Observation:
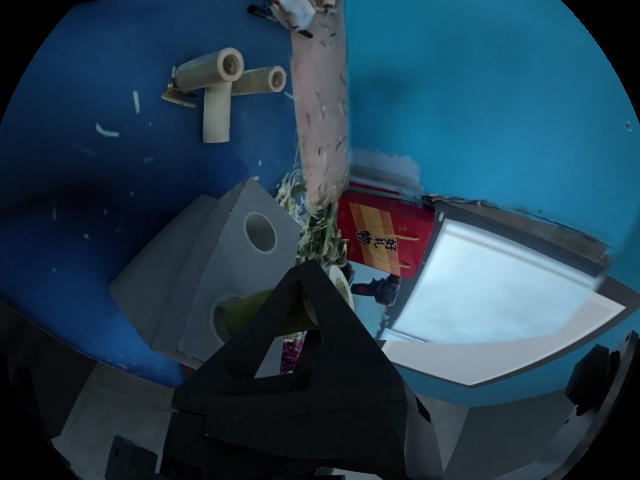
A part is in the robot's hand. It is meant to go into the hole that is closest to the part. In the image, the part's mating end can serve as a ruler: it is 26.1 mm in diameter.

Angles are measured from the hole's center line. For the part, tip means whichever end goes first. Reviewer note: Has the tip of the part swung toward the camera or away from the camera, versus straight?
The tip has swung 8.3° toward the camera.
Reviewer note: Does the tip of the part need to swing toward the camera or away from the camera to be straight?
The tip needs to swing 8.3° away from the camera.
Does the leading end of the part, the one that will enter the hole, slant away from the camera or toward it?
toward
